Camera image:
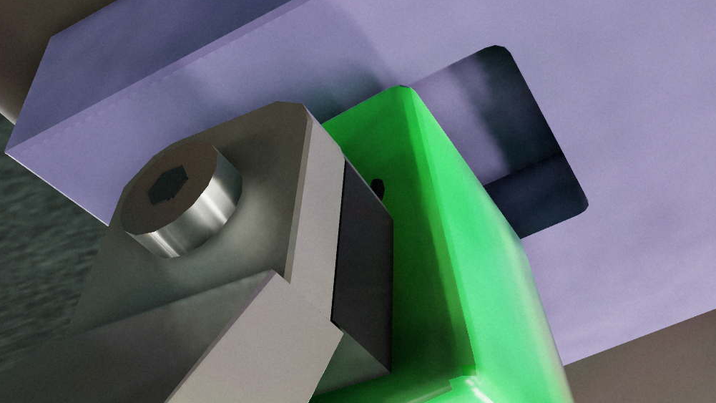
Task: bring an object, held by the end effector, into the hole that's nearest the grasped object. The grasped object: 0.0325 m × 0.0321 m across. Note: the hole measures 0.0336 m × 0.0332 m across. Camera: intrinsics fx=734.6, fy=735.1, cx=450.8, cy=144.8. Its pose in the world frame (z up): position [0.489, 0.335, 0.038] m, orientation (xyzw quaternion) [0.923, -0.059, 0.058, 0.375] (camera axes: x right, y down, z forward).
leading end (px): (353, 227)
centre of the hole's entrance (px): (433, 188)
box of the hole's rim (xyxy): [243, 39, 594, 296]
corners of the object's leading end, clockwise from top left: (148, 211), (405, 72), (526, 240), (316, 341)
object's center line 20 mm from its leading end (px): (370, 375)
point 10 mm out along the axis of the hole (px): (444, 250)
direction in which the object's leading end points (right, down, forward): [-0.18, -0.65, 0.74]
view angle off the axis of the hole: 48 degrees
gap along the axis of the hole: 6 mm
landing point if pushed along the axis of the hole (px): (351, 190)
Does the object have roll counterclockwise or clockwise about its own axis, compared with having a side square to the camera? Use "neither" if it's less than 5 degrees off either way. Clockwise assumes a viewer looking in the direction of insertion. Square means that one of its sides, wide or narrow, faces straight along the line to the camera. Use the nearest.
counterclockwise
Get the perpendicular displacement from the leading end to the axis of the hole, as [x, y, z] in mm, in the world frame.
[10.2, -1.9, 0.0]
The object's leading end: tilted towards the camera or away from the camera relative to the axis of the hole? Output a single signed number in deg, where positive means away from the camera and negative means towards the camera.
2
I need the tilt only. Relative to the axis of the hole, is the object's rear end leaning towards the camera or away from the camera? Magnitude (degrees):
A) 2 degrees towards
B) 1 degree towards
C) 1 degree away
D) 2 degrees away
A
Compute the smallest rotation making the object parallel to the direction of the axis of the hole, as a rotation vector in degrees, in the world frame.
[2, -2, 0]
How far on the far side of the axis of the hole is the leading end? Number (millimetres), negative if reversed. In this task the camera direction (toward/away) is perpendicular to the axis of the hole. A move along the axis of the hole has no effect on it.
-2
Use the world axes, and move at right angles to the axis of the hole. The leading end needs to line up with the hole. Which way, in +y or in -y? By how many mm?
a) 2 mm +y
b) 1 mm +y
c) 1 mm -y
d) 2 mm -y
d
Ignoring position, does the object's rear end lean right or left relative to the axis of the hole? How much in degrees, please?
right, 2 degrees
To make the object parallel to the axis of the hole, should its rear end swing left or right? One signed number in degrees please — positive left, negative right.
2
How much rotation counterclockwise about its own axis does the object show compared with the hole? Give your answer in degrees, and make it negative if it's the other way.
1
